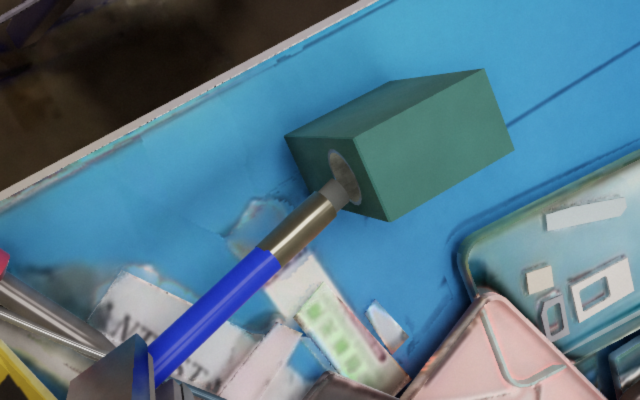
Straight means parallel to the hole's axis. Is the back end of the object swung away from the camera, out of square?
No

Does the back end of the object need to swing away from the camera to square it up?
Yes

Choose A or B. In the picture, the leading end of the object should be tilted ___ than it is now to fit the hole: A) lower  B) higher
A

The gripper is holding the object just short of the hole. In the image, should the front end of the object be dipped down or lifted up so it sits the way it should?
down

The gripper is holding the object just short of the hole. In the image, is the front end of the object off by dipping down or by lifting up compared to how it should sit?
up

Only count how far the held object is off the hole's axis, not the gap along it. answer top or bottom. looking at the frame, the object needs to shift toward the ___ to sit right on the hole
top

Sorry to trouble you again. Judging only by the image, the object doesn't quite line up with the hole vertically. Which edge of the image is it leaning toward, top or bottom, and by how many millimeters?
Bottom, 2.5 mm

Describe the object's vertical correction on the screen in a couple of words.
Move it up
